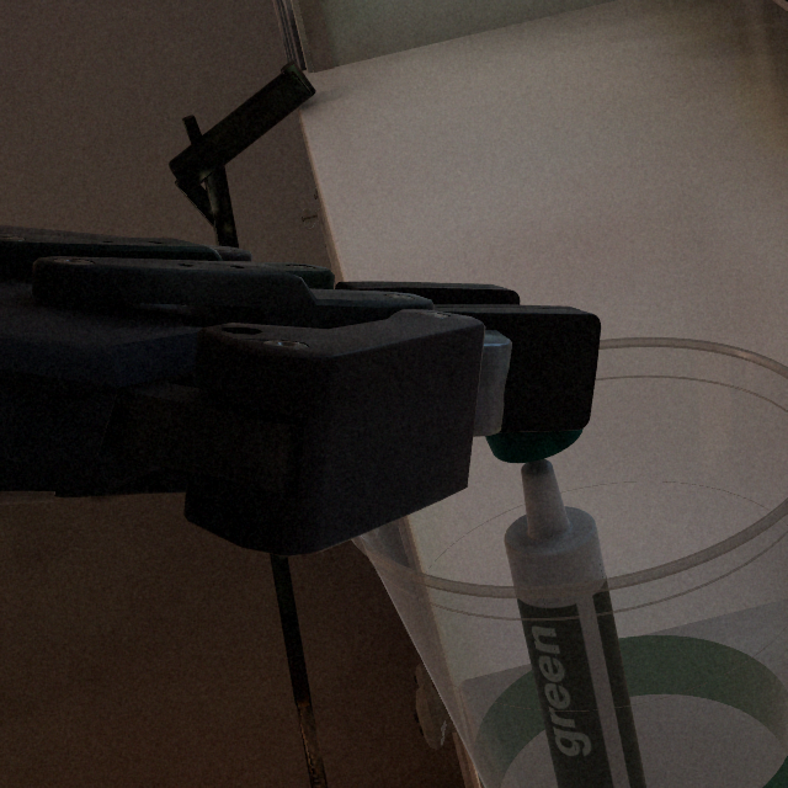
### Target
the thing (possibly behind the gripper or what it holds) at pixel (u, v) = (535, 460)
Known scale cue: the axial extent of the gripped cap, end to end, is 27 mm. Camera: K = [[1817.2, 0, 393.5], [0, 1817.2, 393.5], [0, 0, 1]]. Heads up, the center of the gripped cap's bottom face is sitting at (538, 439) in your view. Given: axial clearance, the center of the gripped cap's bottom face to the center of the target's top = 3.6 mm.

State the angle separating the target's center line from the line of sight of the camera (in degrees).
61.0°

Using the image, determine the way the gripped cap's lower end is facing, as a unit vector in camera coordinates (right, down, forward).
[0.36, 0.81, 0.46]

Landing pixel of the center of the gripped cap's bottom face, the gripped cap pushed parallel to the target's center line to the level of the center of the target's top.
(541, 455)

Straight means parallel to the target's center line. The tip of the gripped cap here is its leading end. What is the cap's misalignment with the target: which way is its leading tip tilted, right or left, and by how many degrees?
Right, 9.2 degrees

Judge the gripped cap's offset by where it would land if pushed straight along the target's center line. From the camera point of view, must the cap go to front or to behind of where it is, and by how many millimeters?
To front, 1.4 mm

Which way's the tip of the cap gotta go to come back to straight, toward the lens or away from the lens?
Toward

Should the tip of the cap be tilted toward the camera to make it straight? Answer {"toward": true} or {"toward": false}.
{"toward": true}

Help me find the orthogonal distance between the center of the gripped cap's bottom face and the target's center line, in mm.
1.9 mm
